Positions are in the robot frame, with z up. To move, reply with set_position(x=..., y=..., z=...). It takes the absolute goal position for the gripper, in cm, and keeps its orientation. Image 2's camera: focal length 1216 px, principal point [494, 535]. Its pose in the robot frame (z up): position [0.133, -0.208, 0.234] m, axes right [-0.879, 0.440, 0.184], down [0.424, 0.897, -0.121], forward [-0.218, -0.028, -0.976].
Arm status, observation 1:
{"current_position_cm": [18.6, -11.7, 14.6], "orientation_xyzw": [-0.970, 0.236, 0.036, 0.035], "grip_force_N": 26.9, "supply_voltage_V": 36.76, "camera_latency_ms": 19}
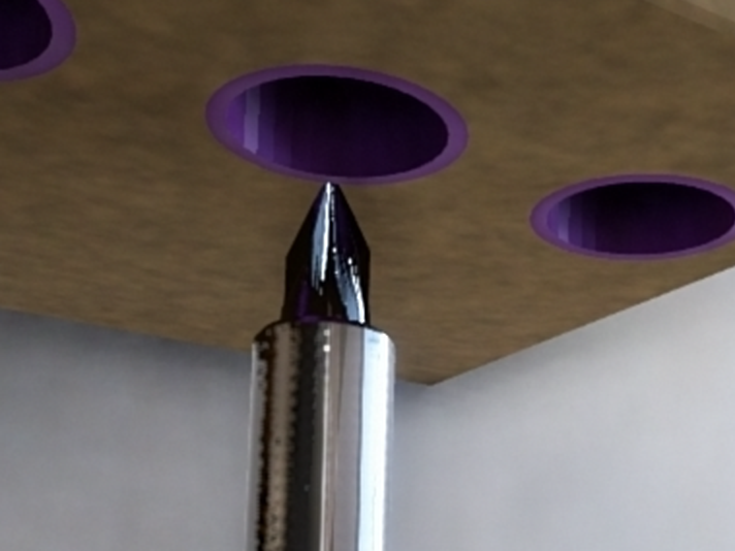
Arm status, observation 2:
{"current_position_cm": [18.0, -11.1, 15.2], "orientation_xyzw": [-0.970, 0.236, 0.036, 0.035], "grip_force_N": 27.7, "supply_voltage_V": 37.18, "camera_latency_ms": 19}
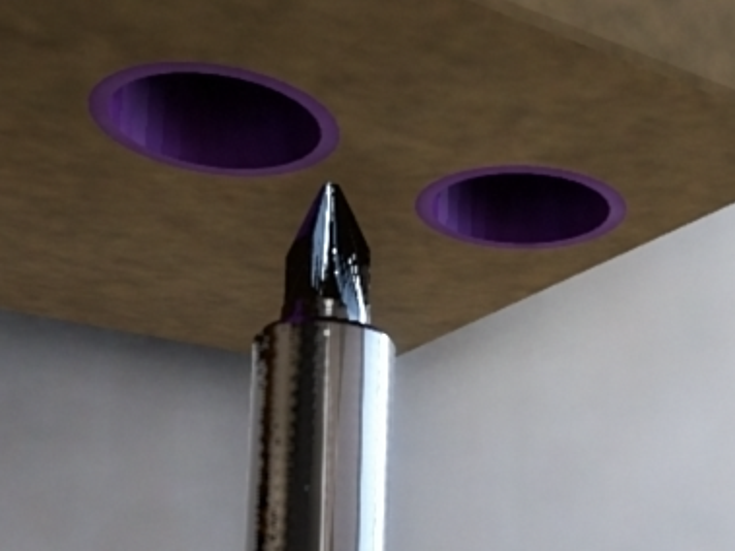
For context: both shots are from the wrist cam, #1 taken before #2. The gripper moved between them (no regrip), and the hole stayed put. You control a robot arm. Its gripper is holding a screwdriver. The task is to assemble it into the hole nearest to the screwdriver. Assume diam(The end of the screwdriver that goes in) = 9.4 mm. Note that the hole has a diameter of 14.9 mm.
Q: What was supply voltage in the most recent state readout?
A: 37.18 V

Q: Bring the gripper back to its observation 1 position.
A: set_position(x=18.6, y=-11.7, z=14.6)

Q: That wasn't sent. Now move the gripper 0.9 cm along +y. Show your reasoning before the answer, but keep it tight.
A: Now at [18.0, -11.1, 15.2]
Move by [0.0, 0.9, 0.0]
x: 18.0 + 0.0 = 18.0
y: -11.1 + 0.9 = -10.2
z: 15.2 + 0.0 = 15.2
Final answer: set_position(x=18.0, y=-10.2, z=15.2)
